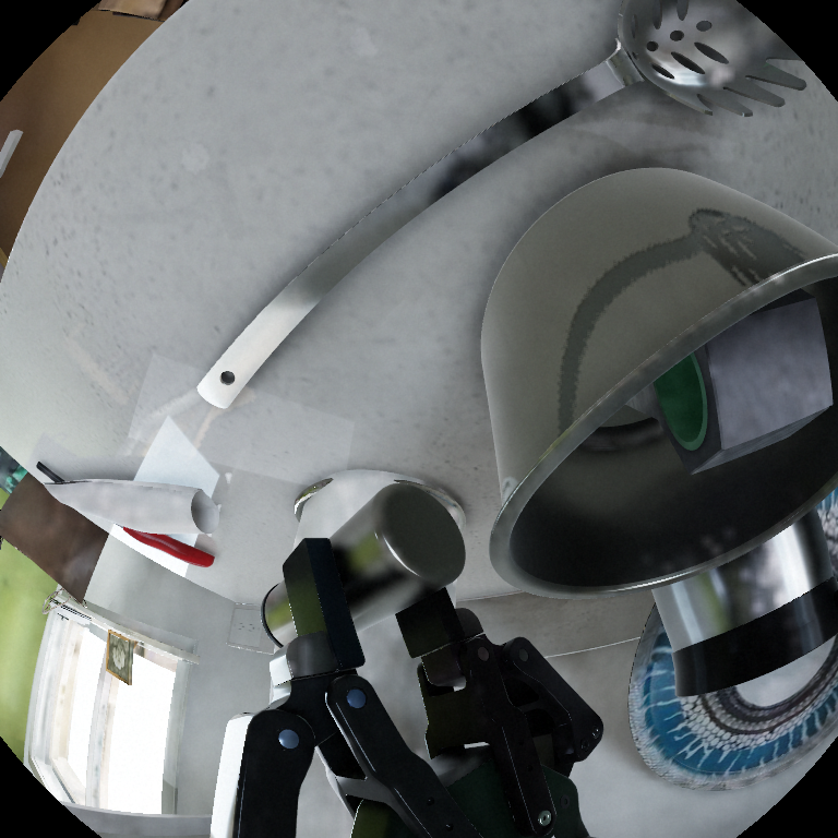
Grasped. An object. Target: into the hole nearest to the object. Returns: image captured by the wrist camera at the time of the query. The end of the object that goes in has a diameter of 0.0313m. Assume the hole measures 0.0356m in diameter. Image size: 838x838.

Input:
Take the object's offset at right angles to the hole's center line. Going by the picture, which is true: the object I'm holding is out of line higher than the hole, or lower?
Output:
lower
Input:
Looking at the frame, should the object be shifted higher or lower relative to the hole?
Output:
Higher
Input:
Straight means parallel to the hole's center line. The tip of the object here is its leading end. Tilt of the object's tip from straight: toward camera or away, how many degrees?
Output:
Toward, 16°
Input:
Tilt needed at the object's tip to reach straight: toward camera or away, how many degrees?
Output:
Away, 16°
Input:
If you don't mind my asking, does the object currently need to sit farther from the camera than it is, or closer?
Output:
farther
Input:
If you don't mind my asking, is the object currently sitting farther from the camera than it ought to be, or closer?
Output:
closer
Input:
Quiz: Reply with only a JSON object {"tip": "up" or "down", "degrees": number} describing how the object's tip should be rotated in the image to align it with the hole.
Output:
{"tip": "down", "degrees": 24}
